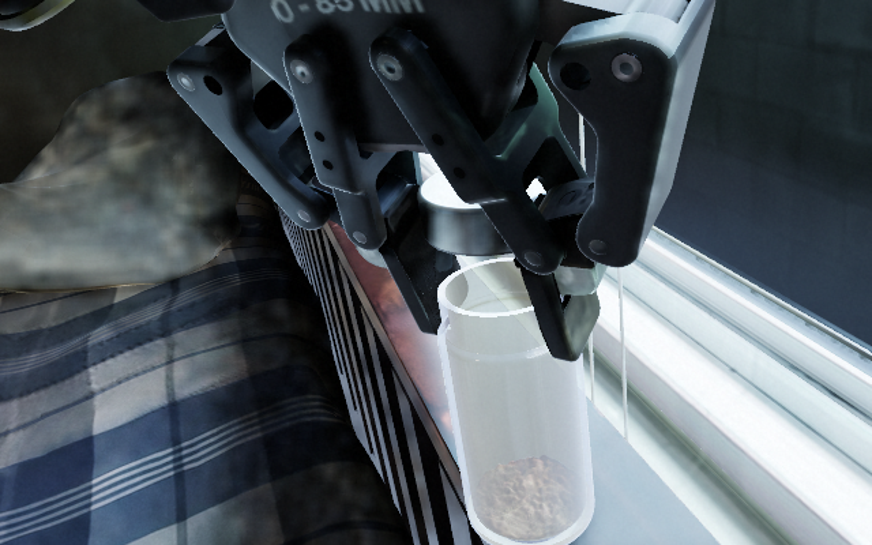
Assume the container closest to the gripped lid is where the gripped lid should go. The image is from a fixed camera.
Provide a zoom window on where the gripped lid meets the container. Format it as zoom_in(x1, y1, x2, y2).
zoom_in(320, 90, 590, 360)
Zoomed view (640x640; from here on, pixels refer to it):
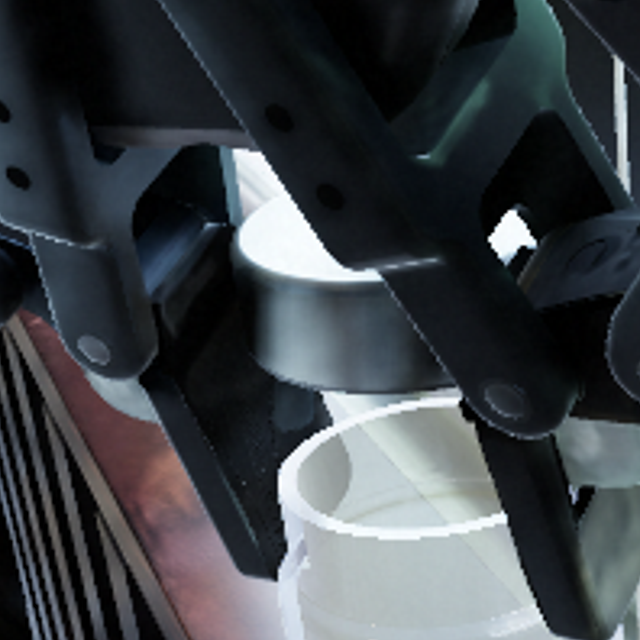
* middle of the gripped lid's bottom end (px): (425, 316)
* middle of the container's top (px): (430, 462)
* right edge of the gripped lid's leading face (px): (607, 289)
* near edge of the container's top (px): (440, 536)
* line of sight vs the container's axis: 64°
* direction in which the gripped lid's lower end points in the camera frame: [0.16, 0.89, 0.43]
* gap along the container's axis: 17.5 mm
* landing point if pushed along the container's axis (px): (442, 444)
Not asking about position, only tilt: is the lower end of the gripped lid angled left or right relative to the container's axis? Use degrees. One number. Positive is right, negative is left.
0
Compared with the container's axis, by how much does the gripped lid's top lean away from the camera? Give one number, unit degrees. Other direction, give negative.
-1
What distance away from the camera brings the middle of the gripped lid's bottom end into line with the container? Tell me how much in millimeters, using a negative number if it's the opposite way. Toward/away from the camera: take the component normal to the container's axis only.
-4.5
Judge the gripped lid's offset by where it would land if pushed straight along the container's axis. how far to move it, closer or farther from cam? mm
closer, 4.5 mm
